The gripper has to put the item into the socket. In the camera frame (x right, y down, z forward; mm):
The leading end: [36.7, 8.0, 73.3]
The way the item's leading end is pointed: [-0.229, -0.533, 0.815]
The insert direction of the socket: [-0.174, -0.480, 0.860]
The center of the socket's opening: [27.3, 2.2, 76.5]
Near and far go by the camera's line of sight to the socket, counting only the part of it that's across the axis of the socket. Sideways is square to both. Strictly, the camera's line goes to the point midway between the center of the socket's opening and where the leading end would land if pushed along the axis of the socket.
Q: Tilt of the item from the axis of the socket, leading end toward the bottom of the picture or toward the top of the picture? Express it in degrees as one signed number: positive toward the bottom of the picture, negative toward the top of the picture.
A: -0.6
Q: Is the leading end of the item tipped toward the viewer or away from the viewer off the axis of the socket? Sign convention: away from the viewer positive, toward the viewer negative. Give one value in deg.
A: -5.1
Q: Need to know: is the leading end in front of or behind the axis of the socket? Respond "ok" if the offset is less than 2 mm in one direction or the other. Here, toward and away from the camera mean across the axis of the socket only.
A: Behind
